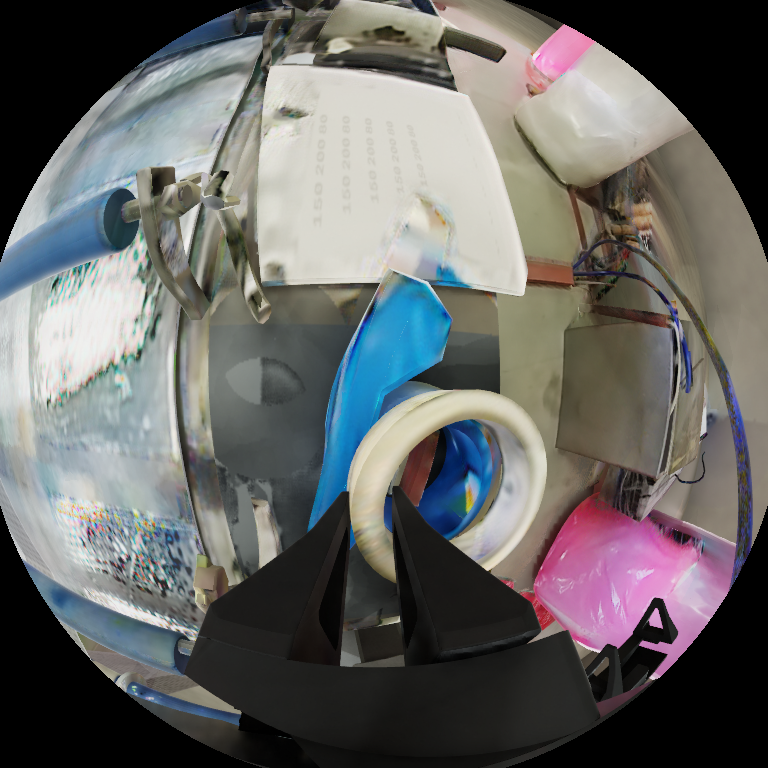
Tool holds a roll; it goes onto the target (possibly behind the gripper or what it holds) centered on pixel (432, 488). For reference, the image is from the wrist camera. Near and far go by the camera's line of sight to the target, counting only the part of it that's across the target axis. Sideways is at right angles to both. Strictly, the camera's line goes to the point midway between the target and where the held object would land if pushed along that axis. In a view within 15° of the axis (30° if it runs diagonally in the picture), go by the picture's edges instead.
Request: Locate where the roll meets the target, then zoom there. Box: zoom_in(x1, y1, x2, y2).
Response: zoom_in(340, 280, 640, 580)
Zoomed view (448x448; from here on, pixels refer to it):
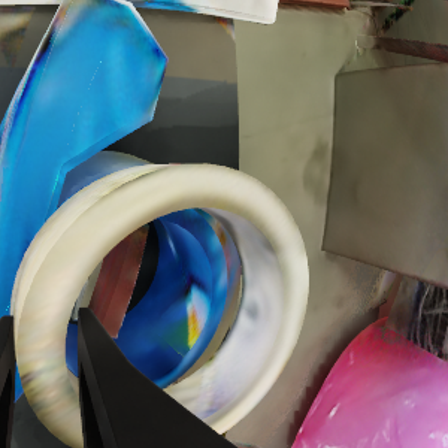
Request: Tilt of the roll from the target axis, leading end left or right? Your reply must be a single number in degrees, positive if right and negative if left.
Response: -4
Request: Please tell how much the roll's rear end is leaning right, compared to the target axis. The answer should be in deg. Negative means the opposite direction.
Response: +4
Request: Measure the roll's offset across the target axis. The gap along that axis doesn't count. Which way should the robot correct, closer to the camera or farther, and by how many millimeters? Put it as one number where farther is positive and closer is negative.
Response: +7.0 mm
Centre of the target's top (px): [137, 310]
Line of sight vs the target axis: 33°
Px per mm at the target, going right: 2.6
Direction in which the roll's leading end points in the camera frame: [-0.26, 0.01, 0.96]
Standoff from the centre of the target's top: 1.64 cm
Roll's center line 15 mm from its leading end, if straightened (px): [176, 322]
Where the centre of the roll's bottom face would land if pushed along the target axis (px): [138, 288]
